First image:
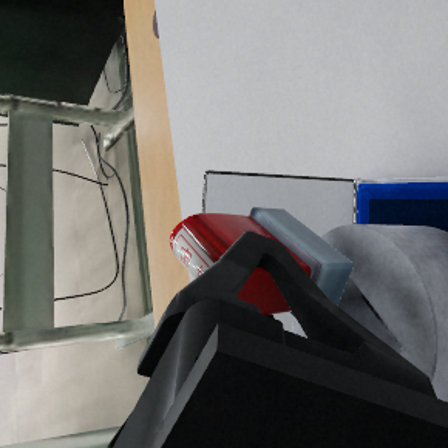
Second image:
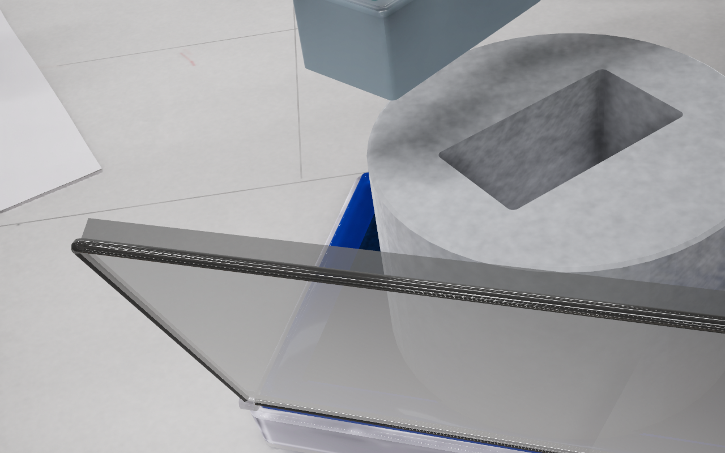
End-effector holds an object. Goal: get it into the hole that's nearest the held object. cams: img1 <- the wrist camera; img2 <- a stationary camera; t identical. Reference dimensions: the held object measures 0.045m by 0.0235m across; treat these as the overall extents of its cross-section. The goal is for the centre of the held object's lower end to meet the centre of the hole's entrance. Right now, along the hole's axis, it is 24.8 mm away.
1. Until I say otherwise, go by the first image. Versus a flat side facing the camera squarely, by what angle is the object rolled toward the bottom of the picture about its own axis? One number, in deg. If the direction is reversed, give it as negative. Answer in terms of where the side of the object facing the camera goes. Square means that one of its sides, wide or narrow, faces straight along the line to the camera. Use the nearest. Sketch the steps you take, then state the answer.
Across its leading end, its midline runs from (296, 285) to (316, 233)
Square to the camera, that would run from (307, 290) to (305, 230)
So it's rolled about 31° toward the bottom of the picture
So: +31

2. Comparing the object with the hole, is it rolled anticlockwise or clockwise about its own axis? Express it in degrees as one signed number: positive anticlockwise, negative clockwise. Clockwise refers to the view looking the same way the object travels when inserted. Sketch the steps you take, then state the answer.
Across its leading end, its midline runs from (296, 285) to (316, 233)
Matched to the hole, that would run from (292, 281) to (320, 237)
So it's rolled about 14° anticlockwise
So: +14

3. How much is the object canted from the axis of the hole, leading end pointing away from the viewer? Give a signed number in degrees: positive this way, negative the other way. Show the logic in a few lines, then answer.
If it were straight, the object would be seen about 47° from end-on
It's seen about 45° from end-on
Its rear end leans 47 - 45 = 2° toward the viewer, so its leading end points away from the viewer
So: +2

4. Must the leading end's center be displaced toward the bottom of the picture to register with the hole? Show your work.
Leading end at (306, 260), hole at (354, 322)
Gap along the axis ≈ 24.8 mm
Pushed straight in, it lands at (348, 258)
Its miss has a component of 64.3 px toward the top of the picture
Scale that way ≈ 2.49 px/mm
Offset = 64.3 / 2.49 = 25.8 mm
So: Yes
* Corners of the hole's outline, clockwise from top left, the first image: (338, 261), (404, 348), (372, 391), (312, 301)
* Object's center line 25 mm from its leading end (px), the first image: (259, 260)
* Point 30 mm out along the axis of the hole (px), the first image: (301, 330)
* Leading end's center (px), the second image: (425, 33)
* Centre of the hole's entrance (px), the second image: (560, 134)
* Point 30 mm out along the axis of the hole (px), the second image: (560, 4)
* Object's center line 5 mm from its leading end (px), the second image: (423, 10)
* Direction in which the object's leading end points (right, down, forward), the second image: [0.12, 0.78, 0.61]
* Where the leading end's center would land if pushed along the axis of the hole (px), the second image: (435, 136)

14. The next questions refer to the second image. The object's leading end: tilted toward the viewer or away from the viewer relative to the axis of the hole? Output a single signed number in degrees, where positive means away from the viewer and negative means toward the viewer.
-3

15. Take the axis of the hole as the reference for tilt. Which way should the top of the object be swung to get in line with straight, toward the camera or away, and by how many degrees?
Toward the camera, 3°
